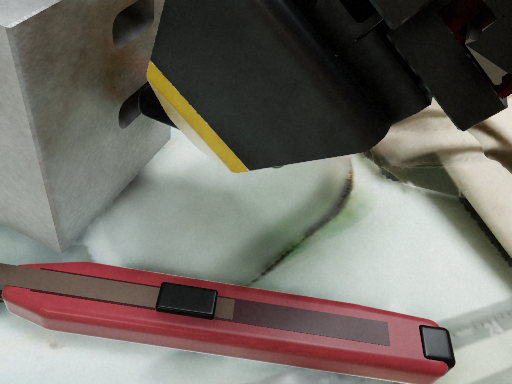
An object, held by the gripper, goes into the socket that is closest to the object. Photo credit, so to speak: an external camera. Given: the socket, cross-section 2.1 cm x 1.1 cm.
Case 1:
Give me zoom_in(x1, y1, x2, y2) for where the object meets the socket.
zoom_in(90, 30, 240, 180)
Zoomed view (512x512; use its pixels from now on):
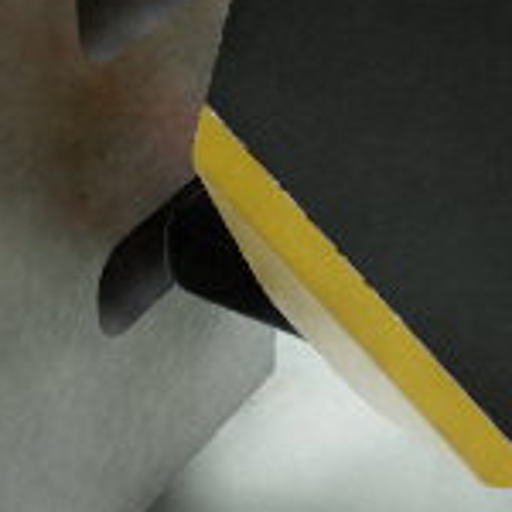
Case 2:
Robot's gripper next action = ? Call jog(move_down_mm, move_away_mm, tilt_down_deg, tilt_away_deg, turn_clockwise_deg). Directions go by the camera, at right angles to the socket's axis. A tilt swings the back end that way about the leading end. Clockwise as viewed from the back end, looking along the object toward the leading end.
jog(6.0, -5.1, 1, 0, -4)
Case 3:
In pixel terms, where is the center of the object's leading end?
(206, 205)
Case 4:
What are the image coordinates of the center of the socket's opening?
(161, 252)
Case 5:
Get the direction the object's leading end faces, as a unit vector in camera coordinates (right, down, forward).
[-0.91, -0.39, 0.17]
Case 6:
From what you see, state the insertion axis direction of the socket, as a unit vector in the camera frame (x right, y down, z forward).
[-0.90, -0.40, 0.17]
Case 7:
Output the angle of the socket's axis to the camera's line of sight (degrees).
63°
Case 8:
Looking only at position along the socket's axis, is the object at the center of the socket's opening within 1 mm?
Yes
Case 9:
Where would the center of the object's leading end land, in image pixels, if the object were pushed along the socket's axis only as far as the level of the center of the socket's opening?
(205, 205)
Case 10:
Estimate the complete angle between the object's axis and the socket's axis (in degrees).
1°
